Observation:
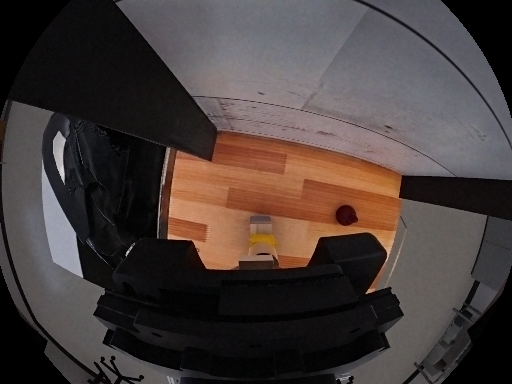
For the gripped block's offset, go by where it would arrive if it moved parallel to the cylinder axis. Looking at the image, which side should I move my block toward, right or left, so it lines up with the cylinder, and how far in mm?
Right, 7 mm
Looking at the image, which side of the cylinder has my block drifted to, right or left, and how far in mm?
Left, 7 mm
